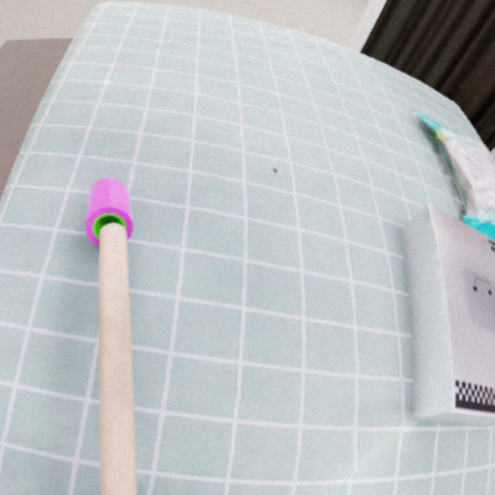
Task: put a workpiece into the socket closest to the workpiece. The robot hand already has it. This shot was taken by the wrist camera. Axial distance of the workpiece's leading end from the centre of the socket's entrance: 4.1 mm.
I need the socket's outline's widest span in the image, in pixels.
28 px
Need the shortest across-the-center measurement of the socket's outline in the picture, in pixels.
24 px
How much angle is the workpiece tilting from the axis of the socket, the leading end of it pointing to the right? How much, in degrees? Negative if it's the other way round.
0
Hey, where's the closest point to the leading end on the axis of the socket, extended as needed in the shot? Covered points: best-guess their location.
(109, 231)
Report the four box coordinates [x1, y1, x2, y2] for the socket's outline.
[95, 215, 123, 239]
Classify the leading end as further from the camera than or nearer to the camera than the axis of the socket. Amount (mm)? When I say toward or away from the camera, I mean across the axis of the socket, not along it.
Nearer, 1.7 mm
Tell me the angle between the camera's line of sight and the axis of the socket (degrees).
29°
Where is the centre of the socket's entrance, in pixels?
(109, 228)
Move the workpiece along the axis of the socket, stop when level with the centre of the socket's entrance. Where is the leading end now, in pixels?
(113, 225)
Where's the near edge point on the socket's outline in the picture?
(109, 215)
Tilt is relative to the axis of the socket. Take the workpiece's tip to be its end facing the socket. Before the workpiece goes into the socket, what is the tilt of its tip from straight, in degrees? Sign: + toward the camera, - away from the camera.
+20°
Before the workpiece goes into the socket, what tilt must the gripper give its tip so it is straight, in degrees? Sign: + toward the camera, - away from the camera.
-20°
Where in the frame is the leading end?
(113, 228)
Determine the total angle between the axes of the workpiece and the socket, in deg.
20°
